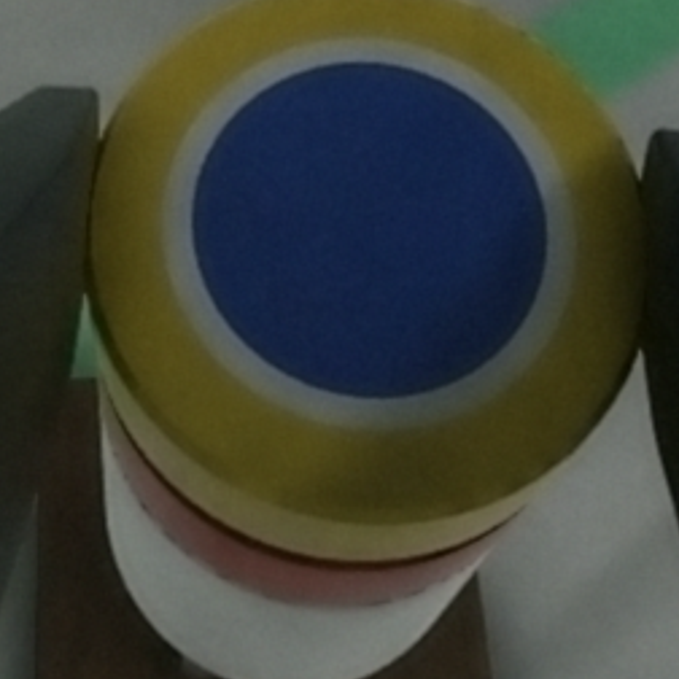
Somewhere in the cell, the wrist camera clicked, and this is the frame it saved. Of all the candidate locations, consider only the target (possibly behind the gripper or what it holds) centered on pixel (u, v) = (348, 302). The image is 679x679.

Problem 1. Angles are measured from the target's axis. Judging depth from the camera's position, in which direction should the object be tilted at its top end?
Away from the camera's position
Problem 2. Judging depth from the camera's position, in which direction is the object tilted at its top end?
Toward the camera's position
